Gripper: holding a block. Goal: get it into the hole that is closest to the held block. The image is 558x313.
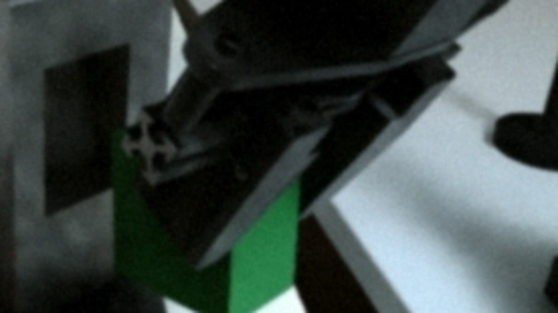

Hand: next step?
Tilt the block's rear end 5 deg toward the bottom of the picture and 2 deg to the far side, pivoting on its leading end. Shift the block 6.1 mm toward the top of the picture and 9.0 mm to the near side. Then slide it straight in.

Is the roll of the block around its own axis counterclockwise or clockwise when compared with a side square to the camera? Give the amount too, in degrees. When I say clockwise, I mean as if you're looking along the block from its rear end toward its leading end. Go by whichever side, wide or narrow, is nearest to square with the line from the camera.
33 deg counterclockwise
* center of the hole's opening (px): (87, 130)
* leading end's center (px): (147, 188)
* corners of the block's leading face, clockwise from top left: (110, 132), (181, 105), (179, 237), (113, 271)
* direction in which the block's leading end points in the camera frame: [-0.71, -0.27, 0.65]
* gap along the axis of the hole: 19.6 mm
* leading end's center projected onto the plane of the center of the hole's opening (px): (96, 160)
